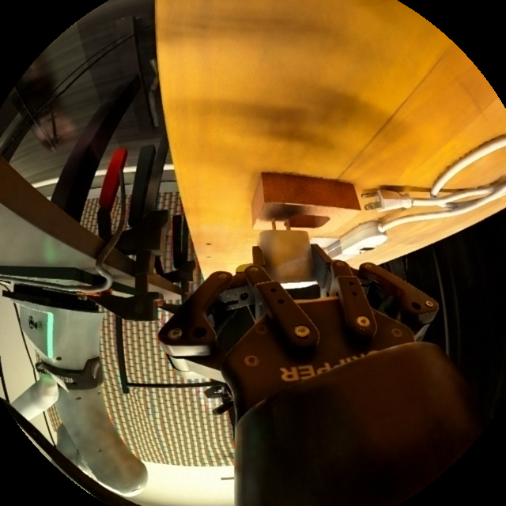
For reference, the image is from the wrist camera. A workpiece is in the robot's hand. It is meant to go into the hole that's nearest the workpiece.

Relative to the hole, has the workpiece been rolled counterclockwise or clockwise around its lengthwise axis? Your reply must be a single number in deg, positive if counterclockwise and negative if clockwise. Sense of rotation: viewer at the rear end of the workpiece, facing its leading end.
-1
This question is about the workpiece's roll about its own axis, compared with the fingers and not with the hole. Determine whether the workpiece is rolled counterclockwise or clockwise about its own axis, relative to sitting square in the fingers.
clockwise
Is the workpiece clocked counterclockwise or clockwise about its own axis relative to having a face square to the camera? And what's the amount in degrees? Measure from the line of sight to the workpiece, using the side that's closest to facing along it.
clockwise, 21°
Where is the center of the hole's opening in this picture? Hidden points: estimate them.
[307, 221]
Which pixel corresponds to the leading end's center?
[280, 219]
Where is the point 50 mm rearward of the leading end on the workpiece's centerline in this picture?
[287, 276]
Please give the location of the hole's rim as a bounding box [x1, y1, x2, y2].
[283, 214, 329, 228]
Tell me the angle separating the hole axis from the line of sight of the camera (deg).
67°
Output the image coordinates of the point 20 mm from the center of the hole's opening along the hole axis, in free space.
[310, 241]
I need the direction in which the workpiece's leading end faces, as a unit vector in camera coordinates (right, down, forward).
[-0.07, -0.95, 0.30]
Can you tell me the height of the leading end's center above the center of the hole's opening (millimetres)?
3.4 mm
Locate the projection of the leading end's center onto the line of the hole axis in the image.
[307, 225]
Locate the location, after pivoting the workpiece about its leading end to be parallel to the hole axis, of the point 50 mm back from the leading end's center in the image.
[286, 277]
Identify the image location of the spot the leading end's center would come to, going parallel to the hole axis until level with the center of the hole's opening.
[279, 215]
